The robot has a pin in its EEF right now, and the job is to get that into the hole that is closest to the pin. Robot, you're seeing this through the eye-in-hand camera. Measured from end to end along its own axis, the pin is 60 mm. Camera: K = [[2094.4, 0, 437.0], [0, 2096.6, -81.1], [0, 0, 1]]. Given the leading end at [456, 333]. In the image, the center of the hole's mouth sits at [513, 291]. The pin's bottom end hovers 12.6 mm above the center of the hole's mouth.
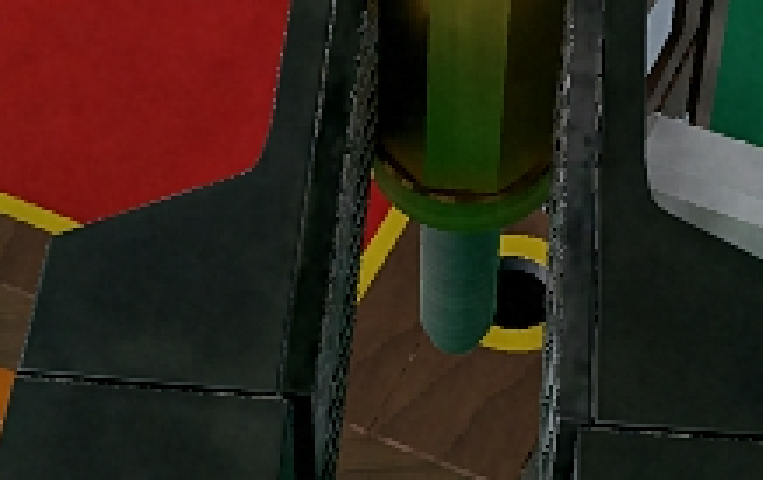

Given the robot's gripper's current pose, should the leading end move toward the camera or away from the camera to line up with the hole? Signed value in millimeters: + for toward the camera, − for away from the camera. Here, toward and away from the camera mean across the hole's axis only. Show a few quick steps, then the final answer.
Leading end at [456, 333], hole at [513, 291]
Gap along the axis ≈ 12.6 mm
Pushed straight in, it lands at [452, 424]
Its miss has a component of 136.1 px toward the camera
Scale that way ≈ 9.49 px/mm
Offset = 136.1 / 9.49 = 14.3 mm
Final answer: -14.3

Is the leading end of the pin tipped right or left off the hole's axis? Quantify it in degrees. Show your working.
Leading end at [456, 333]
30 mm back along its center line: [468, 103]
If it were straight, that would be at [467, 75]
The difference has a component of 2.6 px right
At about 14.21 px/mm, that's 2.6 / 14.21 = 0.2 mm
Its top leans asin(0.2 / 30) = 0° that way
Final answer: 0 degrees

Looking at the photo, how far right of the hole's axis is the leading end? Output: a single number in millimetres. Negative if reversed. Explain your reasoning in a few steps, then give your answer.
Leading end at [456, 333], hole at [513, 291]
Gap along the axis ≈ 12.6 mm
Pushed straight in, it lands at [452, 424]
Its miss has a component of 53.6 px left
Scale that way ≈ 11.5 px/mm
Offset = 53.6 / 11.5 = 4.7 mm
Final answer: -4.7

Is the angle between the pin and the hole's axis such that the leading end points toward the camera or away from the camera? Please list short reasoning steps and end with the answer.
If it were straight, the pin would be seen about 37° from end-on
It's seen about 32° from end-on
Its top leans 37 - 32 = 5° toward the camera, so its leading end points away from the camera
Final answer: away

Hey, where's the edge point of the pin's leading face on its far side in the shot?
[458, 306]

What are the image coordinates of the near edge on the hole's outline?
[512, 324]

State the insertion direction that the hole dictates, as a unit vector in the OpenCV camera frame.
[-0.02, 0.74, 0.67]

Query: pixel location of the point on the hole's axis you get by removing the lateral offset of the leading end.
[520, 200]

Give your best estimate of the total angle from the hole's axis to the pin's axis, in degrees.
5 degrees

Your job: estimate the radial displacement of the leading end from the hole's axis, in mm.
15.1 mm
